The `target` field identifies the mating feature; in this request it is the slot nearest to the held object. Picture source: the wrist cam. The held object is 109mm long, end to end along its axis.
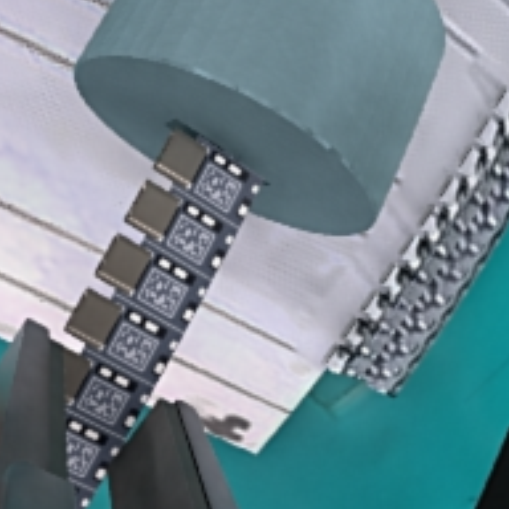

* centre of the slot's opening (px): (220, 153)
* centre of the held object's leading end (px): (222, 151)
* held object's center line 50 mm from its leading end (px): (94, 395)
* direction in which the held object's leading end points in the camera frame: [0.47, -0.88, 0.06]
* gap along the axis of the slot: 1.6 mm
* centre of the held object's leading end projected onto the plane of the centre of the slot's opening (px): (225, 144)

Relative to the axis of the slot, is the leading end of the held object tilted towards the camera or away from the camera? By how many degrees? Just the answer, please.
away, 0.5°

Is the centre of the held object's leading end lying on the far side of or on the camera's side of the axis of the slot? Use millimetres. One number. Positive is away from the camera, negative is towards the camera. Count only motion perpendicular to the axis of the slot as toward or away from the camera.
-6.8

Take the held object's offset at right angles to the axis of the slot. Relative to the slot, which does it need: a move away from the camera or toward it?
away
